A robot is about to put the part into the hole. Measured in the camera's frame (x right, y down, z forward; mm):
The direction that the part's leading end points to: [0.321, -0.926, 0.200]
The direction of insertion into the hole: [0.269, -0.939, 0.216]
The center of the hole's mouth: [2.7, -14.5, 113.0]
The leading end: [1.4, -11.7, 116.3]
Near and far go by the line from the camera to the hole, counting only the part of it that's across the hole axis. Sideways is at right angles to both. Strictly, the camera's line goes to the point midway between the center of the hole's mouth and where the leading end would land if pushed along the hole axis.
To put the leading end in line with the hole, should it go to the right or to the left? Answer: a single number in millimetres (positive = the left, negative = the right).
-0.4

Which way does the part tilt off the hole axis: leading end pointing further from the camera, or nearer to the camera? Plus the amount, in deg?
1 degree nearer

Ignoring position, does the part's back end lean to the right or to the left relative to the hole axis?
left

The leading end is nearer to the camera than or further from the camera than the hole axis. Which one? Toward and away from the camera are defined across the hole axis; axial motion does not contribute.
further
